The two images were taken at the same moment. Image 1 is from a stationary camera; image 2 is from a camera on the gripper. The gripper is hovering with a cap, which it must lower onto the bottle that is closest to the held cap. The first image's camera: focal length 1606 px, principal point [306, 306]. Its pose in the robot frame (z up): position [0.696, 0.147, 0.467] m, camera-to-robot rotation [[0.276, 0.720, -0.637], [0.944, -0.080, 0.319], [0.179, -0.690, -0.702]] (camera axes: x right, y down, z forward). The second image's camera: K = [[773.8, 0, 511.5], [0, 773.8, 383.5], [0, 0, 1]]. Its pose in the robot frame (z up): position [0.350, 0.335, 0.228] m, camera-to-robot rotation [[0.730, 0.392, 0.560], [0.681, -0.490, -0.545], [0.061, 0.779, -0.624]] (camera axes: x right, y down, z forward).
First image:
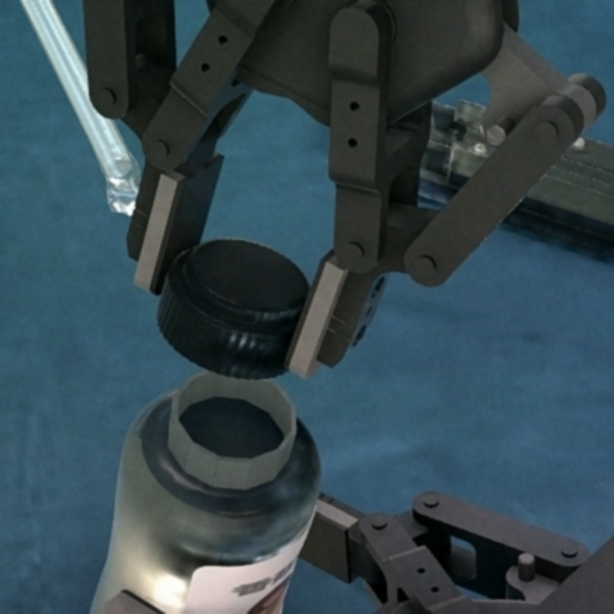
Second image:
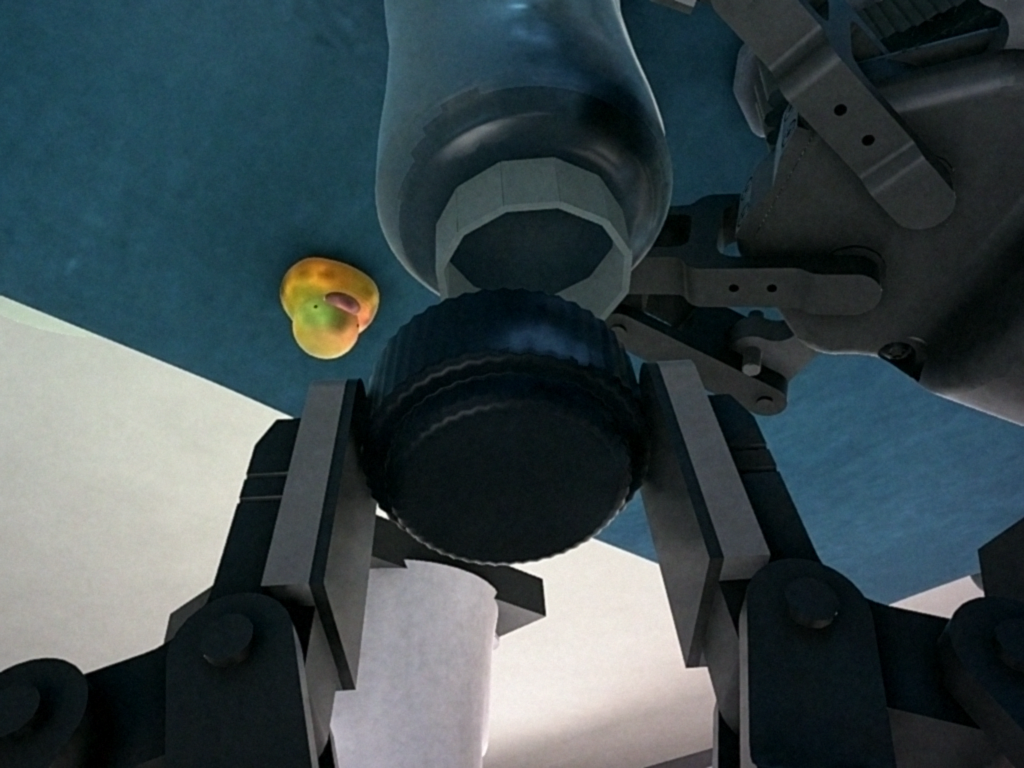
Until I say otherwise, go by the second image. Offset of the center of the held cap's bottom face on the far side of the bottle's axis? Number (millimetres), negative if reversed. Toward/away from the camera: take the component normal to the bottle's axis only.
-1.8
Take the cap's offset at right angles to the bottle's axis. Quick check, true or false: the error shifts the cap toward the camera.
True
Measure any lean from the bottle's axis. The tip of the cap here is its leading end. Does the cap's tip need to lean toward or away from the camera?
It needs to lean toward the camera.
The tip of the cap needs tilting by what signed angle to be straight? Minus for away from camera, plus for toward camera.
+12°
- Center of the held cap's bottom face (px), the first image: [230, 332]
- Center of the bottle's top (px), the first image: [234, 412]
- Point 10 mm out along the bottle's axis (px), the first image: [240, 389]
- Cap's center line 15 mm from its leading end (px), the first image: [244, 287]
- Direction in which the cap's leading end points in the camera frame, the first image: [-0.27, 0.79, 0.55]
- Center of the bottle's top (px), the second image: [533, 281]
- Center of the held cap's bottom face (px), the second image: [502, 398]
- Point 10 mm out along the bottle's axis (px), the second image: [538, 321]
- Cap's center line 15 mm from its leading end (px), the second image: [506, 466]
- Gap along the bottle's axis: 27.4 mm
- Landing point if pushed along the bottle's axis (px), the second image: [494, 277]
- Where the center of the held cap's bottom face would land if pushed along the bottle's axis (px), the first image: [216, 397]
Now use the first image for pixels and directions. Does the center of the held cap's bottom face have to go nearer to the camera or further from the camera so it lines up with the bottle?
Nearer
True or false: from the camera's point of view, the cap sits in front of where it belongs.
False
